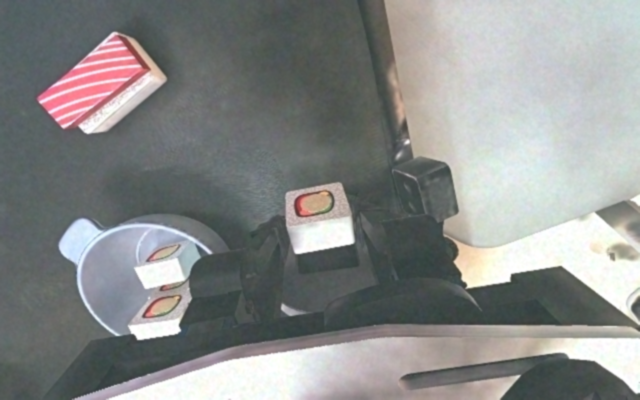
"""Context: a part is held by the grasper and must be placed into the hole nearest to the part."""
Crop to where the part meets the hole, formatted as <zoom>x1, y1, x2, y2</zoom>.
<zoom>270, 160, 390, 280</zoom>
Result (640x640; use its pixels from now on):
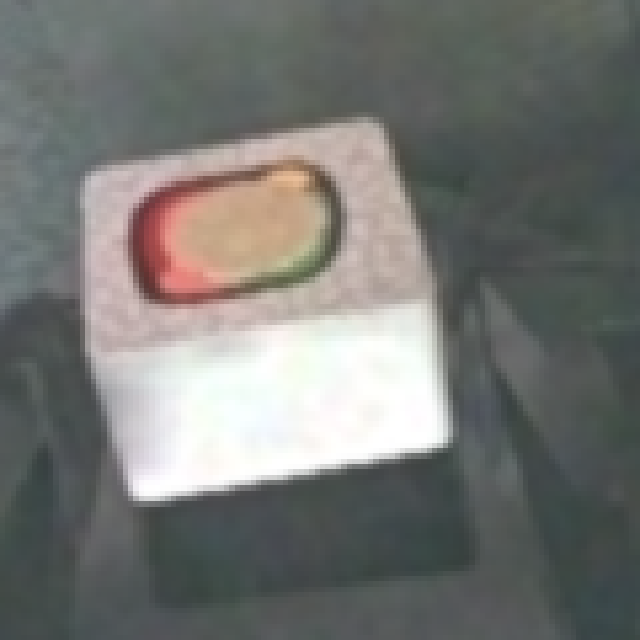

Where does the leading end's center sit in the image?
(275, 369)

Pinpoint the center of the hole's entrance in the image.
(291, 443)

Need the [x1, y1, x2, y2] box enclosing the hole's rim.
[124, 293, 485, 615]

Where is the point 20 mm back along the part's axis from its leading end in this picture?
(248, 238)

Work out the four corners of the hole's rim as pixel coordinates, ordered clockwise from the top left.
(124, 337), (426, 293), (485, 566), (136, 615)

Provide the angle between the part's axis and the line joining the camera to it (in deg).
49.3 deg

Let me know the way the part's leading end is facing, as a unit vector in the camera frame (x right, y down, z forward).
[0.16, 0.81, 0.57]

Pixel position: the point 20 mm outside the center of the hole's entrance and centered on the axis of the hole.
(275, 352)

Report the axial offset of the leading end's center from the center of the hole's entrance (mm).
16 mm

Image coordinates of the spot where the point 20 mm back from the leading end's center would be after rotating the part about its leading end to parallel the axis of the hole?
(256, 266)

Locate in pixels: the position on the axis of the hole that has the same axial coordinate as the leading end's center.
(279, 374)

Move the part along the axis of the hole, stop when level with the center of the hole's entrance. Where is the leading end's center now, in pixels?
(287, 438)

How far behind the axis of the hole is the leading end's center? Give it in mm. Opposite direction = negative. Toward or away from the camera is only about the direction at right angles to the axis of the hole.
1

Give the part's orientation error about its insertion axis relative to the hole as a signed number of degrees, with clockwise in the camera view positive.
-2.0°

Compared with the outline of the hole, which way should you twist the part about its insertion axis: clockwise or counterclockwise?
Twist it clockwise.

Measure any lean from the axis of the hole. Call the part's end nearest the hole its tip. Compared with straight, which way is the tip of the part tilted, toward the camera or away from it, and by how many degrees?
Toward the camera, 13.7°

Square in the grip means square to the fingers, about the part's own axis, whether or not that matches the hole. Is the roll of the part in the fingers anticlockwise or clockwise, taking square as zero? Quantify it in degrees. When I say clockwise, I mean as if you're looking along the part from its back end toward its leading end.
Anticlockwise, 2.8 deg
